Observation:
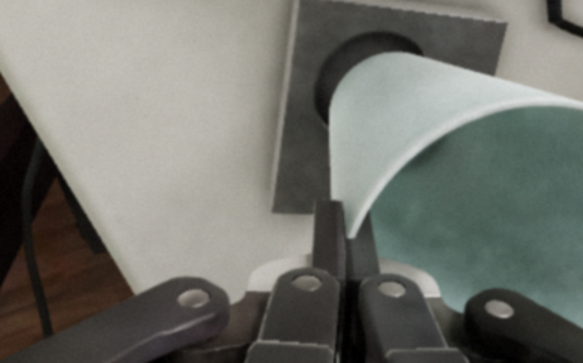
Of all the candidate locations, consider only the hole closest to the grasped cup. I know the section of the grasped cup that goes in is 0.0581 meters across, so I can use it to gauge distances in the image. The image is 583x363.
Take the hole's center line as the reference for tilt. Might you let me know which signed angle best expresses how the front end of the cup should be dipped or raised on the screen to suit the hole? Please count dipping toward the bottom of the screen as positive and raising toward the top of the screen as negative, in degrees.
-5°
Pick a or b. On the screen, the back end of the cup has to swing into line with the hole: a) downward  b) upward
a
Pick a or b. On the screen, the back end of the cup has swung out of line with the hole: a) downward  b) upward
b
